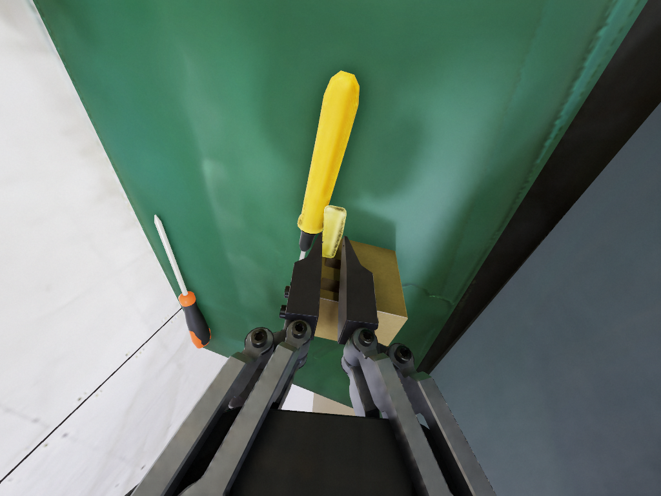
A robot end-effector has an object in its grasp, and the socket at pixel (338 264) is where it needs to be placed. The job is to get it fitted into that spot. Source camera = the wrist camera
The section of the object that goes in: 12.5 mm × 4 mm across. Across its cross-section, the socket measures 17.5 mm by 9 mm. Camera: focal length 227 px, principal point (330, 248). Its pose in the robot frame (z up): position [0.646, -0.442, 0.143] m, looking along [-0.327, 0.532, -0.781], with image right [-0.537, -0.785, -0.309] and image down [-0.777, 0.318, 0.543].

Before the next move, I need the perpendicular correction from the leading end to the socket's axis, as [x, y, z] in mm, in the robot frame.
[-7.1, -6.6, 2.1]
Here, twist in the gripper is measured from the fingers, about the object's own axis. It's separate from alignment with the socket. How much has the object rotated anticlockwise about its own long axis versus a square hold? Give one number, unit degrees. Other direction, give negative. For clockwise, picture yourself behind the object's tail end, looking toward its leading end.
3
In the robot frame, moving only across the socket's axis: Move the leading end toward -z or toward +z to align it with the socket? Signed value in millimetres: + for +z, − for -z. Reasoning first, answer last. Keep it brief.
Move to the right ≈ 9.4 mm, along [-0.72, -0.68, -0.13]
Move further from the camera ≈ -3.4 mm, along [0.10, 0.09, -0.99]
z: 9.4 × -0.13 + -3.4 × -0.99 = 2.1 mm
So: 2.1
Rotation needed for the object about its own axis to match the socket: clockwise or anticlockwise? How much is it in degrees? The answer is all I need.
clockwise, 8°
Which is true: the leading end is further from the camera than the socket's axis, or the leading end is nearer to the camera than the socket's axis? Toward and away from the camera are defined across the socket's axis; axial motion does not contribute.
further
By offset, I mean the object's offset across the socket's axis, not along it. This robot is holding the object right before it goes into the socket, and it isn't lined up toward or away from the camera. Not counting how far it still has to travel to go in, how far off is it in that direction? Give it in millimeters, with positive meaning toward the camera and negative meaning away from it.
-3.4 mm
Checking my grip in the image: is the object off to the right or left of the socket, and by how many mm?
Left, 9.4 mm
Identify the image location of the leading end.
(325, 255)
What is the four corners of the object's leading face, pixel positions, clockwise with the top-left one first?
(317, 252), (333, 254), (333, 259), (317, 256)
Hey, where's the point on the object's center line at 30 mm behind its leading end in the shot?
(335, 215)
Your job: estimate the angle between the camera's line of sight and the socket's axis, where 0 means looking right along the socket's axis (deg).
49°
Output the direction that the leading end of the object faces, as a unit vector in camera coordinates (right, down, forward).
[-0.21, 0.76, 0.61]
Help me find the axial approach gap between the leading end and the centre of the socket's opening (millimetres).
0.9 mm
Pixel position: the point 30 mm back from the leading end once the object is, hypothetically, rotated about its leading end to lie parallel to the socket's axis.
(335, 215)
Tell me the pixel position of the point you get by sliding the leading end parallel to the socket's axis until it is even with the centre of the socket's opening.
(325, 256)
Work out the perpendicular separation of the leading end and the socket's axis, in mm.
9.9 mm
